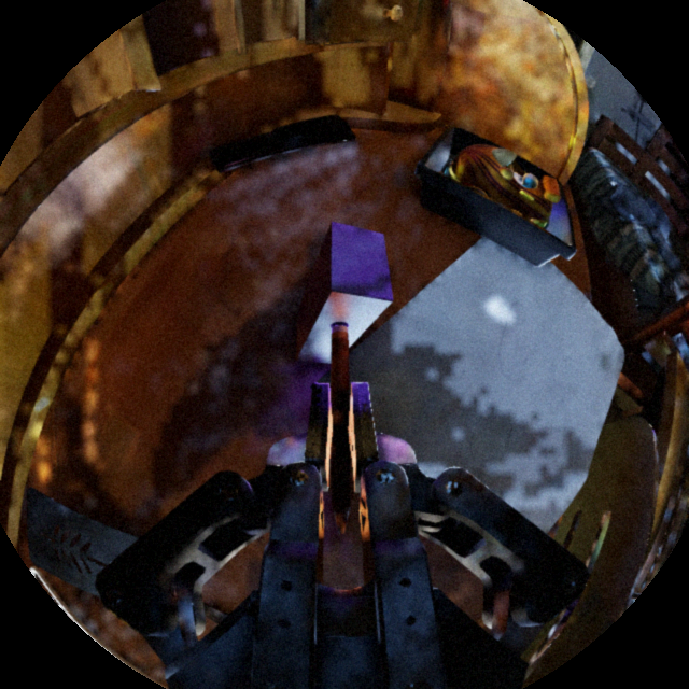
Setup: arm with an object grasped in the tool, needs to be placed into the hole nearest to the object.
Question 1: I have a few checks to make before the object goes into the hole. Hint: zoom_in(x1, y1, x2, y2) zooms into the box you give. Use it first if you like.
zoom_in(290, 280, 400, 390)
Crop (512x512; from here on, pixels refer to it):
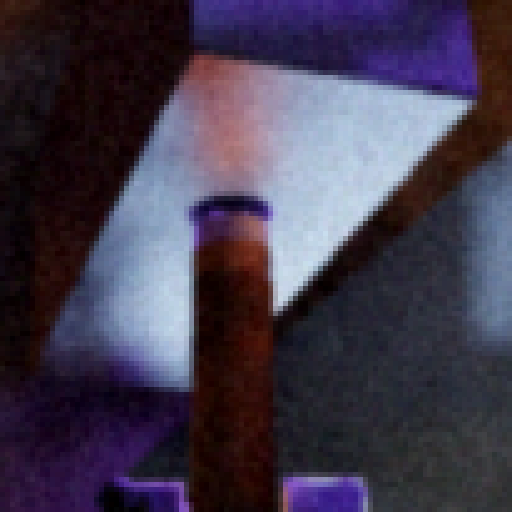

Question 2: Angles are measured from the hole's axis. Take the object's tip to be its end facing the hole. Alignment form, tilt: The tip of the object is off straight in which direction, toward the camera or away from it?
The tip is off straight by 4° toward the camera.

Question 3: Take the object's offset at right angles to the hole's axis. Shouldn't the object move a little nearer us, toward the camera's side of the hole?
No

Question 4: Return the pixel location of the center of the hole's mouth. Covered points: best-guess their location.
[229, 214]

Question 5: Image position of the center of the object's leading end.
[231, 225]

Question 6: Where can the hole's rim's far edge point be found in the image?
[230, 233]

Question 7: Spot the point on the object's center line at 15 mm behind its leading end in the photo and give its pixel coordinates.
[232, 372]

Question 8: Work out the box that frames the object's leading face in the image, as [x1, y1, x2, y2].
[193, 210, 269, 239]

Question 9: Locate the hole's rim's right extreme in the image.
[273, 213]

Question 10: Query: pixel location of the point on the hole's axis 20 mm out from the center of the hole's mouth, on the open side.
[233, 404]

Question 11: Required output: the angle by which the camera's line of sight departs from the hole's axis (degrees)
64

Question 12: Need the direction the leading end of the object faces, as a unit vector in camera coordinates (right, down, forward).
[-0.01, -0.95, 0.32]

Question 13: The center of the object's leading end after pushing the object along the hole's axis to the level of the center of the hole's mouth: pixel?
[231, 205]
